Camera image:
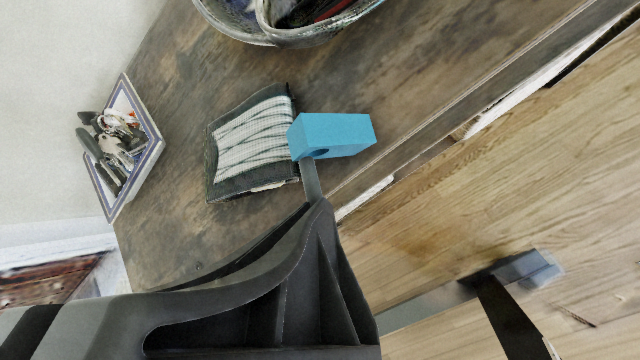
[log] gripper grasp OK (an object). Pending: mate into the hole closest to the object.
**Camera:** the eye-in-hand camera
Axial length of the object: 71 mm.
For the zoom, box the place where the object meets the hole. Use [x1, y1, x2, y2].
[250, 120, 350, 220]
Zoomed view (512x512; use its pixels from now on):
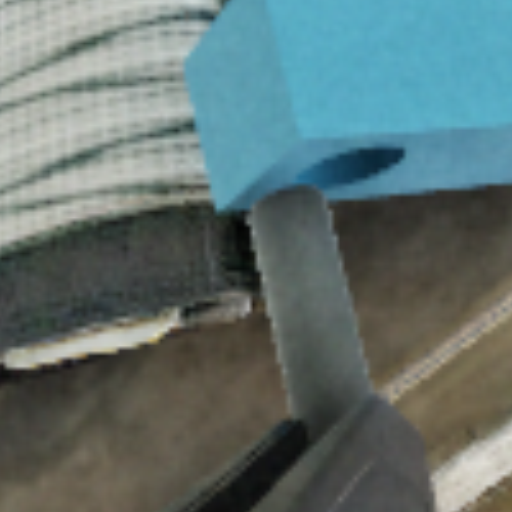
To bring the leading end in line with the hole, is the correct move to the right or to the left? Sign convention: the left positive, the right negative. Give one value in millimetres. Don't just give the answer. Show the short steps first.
Leading end at (284, 194), hole at (348, 168)
Gap along the axis ≈ 0.4 mm
Pushed straight in, it lands at (283, 191)
Its miss has a component of 69.0 px to the left
Scale that way ≈ 7.57 px/mm
Offset = 69.0 / 7.57 = 9.1 mm
Answer: -9.1
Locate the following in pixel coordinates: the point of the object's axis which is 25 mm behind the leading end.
(326, 376)
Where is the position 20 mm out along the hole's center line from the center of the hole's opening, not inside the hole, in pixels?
(385, 316)
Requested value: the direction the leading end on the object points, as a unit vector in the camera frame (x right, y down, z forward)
[-0.23, -0.96, 0.14]
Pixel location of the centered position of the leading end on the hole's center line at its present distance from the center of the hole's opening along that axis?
(349, 171)
